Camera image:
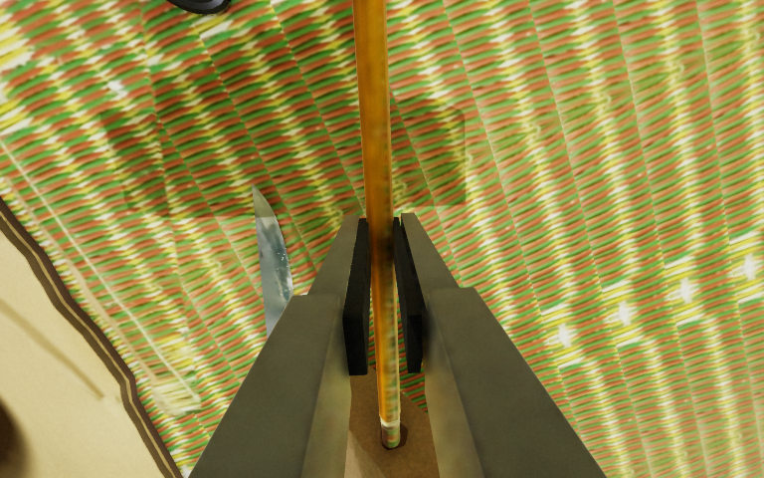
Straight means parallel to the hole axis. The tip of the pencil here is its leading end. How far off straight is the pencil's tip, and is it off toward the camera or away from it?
6°, away from the camera

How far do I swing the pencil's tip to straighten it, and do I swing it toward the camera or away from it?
6°, toward the camera

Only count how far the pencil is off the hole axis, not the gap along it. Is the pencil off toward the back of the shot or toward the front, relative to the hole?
Toward the front

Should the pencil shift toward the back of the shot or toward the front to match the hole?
Toward the back
